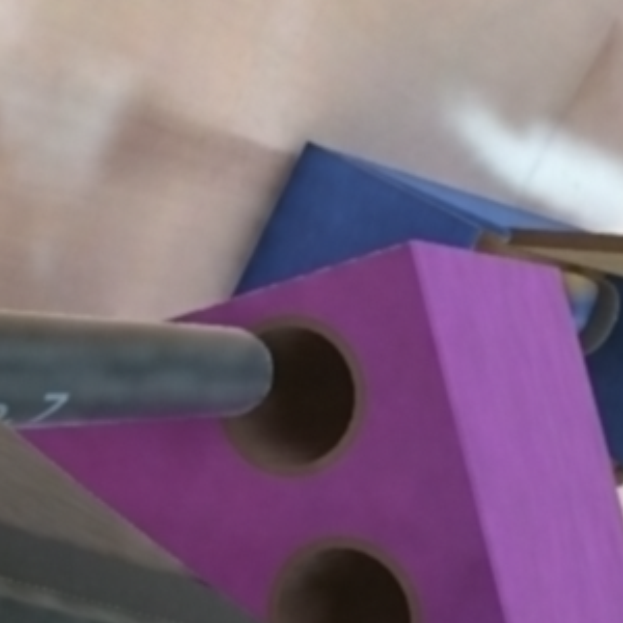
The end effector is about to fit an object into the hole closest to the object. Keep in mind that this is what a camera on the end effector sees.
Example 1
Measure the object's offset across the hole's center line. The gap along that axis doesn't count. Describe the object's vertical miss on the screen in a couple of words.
Too far up

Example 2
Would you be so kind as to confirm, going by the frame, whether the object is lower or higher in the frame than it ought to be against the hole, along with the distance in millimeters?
Higher, 2.2 mm

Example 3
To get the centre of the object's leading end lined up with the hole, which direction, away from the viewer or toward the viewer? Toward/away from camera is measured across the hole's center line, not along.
away

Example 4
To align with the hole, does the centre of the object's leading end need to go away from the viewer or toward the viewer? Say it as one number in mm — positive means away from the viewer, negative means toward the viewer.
3.5

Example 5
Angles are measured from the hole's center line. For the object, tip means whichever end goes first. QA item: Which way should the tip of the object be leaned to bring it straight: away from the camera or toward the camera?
The tip should be leaned 1.7° toward the camera.

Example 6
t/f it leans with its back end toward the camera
true
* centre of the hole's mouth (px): [289, 396]
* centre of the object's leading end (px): [241, 371]
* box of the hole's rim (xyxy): [226, 326, 354, 466]
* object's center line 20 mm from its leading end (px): [127, 370]
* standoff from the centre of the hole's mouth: 17.4 mm
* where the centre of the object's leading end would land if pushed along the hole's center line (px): [324, 372]
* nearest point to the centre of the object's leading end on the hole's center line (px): [203, 398]
